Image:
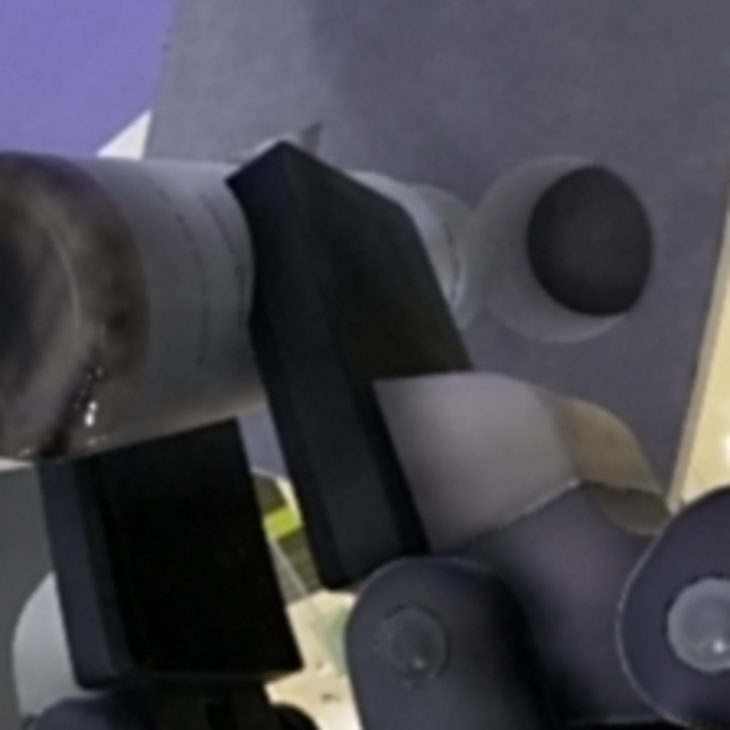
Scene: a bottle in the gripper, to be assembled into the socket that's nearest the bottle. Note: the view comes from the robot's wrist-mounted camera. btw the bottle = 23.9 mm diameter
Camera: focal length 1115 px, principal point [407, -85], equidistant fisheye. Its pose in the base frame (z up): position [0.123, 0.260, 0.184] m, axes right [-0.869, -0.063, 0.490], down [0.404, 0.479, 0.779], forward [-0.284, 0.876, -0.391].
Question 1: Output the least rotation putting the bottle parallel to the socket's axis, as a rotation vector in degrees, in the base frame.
[-2, -1, -5]

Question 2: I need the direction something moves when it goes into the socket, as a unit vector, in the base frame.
[-0.45, 0.90, 0.00]

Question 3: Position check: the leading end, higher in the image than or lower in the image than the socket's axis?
lower

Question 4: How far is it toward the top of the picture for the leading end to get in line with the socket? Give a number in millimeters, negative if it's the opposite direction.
+1.4

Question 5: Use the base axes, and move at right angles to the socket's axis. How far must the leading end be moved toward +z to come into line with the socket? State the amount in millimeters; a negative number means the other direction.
+6.8

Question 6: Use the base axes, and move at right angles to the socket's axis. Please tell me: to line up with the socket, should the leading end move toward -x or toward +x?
-x

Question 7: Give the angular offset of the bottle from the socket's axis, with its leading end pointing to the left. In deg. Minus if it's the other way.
-5

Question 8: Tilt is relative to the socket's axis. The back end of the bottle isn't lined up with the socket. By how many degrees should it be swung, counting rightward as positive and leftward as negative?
+5°
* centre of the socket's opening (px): [558, 249]
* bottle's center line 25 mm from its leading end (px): [331, 276]
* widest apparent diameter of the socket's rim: 188 px
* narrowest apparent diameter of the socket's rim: 185 px
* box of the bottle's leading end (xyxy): [349, 185, 495, 341]
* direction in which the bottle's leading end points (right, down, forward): [0.41, 0.23, 0.88]

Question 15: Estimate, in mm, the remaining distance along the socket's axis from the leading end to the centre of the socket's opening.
Can't tell exactly from nearly end-on: about 5 to 22 mm. A look from the side would help.
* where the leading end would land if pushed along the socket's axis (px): [454, 259]
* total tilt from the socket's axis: 5°
